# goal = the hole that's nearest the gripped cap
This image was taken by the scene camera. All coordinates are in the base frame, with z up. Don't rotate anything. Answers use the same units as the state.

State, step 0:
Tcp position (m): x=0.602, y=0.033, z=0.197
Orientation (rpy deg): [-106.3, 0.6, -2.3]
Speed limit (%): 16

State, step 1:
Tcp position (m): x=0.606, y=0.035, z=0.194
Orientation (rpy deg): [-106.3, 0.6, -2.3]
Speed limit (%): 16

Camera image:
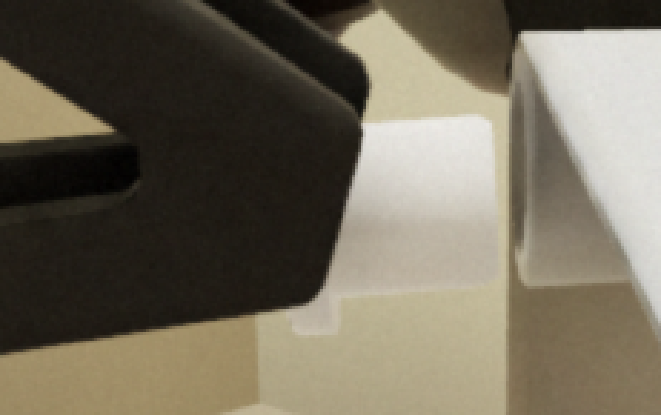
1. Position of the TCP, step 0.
x=0.602, y=0.033, z=0.197

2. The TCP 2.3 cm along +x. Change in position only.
x=0.023, y=0.000, z=0.000
